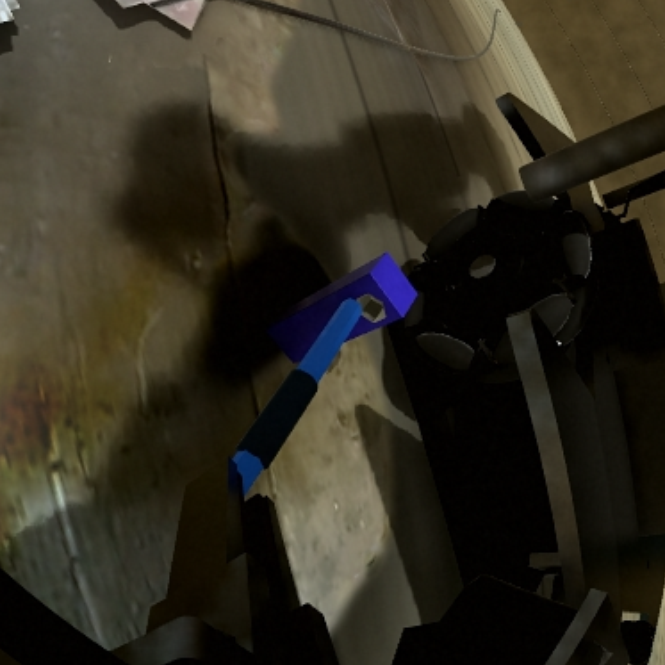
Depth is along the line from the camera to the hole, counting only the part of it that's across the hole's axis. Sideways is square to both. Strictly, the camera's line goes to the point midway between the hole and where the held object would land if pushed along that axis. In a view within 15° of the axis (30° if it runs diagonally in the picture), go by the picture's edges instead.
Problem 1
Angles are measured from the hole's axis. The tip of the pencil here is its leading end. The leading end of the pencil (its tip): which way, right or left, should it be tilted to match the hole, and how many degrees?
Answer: Right, 4°

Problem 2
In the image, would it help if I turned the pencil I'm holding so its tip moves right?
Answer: Yes

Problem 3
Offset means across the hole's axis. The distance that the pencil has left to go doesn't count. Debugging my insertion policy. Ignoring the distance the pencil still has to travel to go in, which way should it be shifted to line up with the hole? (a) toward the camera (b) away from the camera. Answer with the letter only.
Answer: b

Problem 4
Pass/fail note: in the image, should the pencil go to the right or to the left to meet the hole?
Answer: To the right

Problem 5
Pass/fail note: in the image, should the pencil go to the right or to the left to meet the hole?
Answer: To the right
